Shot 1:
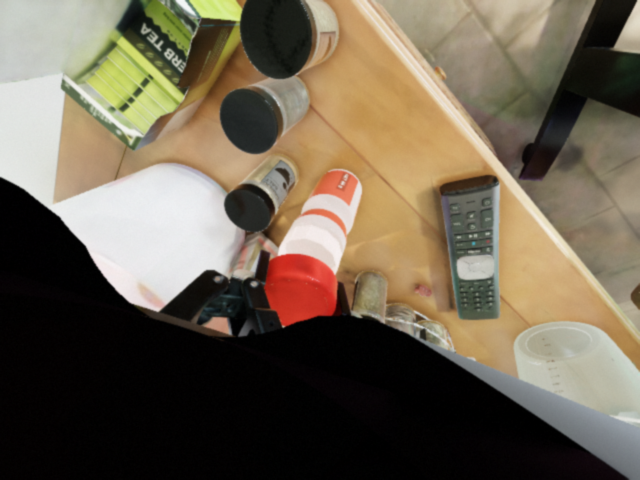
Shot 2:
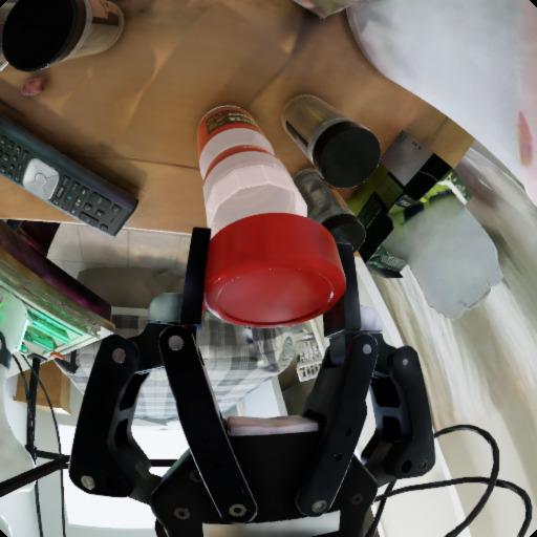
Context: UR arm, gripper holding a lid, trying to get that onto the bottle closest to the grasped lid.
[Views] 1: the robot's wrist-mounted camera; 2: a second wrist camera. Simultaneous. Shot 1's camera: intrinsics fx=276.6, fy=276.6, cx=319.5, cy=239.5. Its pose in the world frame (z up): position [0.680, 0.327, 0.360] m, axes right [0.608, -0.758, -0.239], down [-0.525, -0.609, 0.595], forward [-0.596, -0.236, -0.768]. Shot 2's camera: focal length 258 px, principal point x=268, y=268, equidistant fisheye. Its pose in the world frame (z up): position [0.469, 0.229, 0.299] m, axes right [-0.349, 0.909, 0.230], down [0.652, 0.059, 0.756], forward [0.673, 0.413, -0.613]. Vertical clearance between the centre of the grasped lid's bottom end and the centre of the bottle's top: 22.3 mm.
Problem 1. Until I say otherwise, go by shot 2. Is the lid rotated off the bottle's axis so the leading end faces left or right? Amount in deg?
9 deg right
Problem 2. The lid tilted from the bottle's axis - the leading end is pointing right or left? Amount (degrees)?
9 deg right
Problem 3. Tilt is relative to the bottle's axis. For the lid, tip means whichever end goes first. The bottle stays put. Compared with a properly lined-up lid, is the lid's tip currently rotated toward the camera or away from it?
The tip is rotated 2° toward the camera.
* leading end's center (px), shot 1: x=298, y=282
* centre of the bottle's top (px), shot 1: x=307, y=262
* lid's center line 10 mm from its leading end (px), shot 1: x=296, y=293
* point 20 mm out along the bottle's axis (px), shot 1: x=299, y=280
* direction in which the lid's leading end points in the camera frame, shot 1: [0.08, -0.60, 0.80]
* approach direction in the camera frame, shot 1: [0.24, -0.59, 0.77]
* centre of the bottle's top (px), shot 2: x=259, y=225
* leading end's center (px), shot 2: x=270, y=260
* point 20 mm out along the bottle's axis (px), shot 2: x=269, y=256
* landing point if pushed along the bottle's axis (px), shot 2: x=259, y=225
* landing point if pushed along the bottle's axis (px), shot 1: x=307, y=262
